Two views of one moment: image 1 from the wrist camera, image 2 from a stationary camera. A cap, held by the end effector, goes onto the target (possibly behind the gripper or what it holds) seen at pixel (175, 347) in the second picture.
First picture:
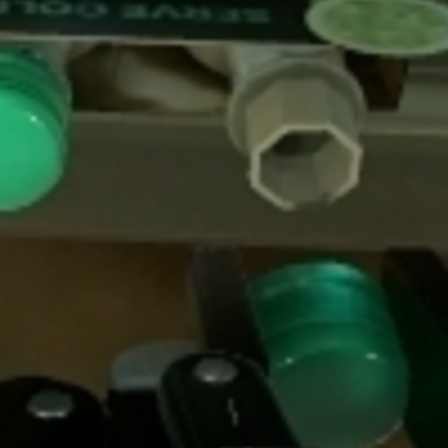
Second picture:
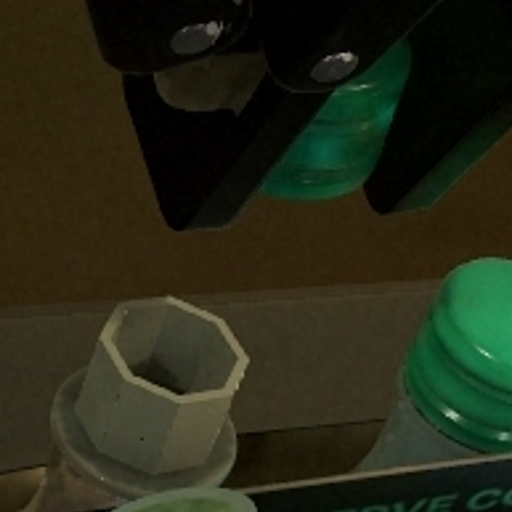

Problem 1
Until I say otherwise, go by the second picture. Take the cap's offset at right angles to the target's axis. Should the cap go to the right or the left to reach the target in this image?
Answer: The left
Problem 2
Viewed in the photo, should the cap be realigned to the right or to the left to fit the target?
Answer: Left
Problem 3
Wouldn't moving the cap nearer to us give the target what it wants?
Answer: Yes
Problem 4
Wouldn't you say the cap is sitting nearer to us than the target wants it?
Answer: No
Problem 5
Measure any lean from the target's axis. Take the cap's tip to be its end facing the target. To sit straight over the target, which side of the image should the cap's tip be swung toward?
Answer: Left
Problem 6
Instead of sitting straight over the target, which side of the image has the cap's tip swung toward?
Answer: Right
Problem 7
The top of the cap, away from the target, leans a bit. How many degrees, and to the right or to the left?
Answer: 2° to the left
